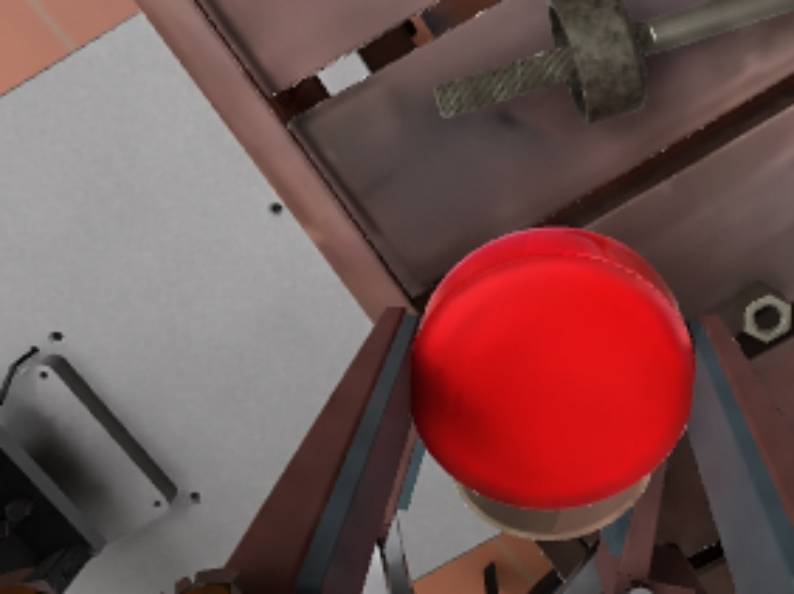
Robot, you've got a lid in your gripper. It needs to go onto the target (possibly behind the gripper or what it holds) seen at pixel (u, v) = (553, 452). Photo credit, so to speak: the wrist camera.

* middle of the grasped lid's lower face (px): (552, 350)
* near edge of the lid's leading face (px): (548, 226)
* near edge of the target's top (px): (550, 356)
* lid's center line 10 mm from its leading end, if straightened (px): (553, 379)
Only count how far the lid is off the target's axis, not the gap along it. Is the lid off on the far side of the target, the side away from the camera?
No
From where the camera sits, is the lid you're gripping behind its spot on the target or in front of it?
In front
